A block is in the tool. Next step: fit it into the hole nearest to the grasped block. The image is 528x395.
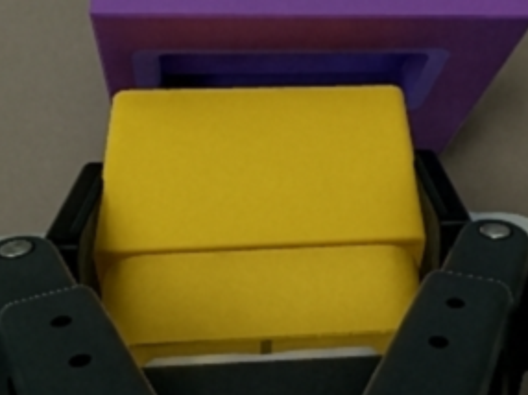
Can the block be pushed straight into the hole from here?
Not yet. Swing the block's back end 19° away from the camera, pivoting on its leading end. Turn it 2° clockwise, as seen from its back end. Shift the block 7.2 mm right and 5.9 mm away from the camera. Then push it straight in.
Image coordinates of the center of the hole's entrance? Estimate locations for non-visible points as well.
(290, 82)
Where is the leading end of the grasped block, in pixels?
(260, 133)
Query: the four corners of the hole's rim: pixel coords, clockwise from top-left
(152, 54), (431, 53), (404, 106), (159, 110)
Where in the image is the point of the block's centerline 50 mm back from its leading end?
(264, 346)
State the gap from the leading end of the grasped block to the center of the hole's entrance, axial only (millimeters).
14.8 mm
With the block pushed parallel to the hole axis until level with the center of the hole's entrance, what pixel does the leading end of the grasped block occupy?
(259, 73)
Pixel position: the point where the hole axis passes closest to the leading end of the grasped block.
(292, 140)
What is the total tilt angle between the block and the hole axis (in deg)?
19°
